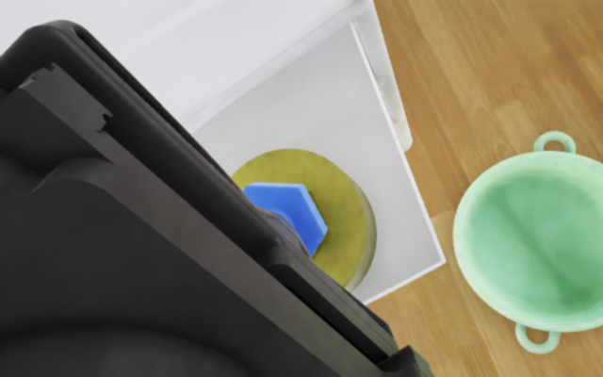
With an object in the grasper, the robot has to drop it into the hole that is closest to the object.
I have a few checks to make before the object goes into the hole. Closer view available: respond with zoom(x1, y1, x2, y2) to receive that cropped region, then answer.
zoom(200, 120, 410, 330)
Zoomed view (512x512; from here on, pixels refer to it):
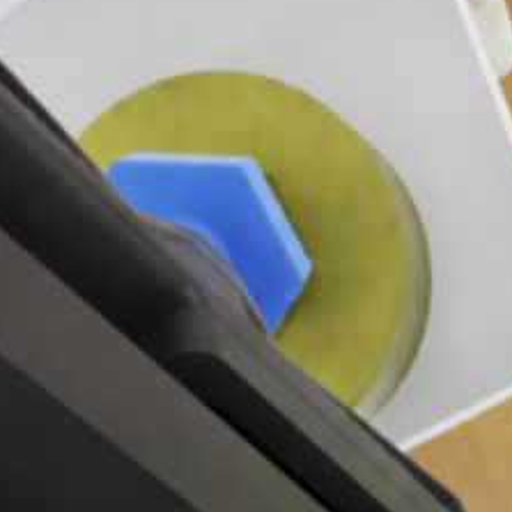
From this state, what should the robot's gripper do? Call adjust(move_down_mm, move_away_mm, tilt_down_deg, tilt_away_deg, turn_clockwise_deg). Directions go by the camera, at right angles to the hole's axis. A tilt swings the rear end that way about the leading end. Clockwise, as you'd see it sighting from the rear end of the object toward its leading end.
adjust(1.4, 5.9, -14, 13, 0)
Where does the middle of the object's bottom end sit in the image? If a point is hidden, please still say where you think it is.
(191, 259)
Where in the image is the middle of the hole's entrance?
(199, 268)
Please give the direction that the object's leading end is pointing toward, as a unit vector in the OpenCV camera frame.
[0.17, -0.11, 0.98]
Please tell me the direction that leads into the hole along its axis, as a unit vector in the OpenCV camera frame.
[0.34, 0.17, 0.93]
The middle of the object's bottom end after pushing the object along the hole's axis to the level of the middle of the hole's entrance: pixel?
(225, 267)
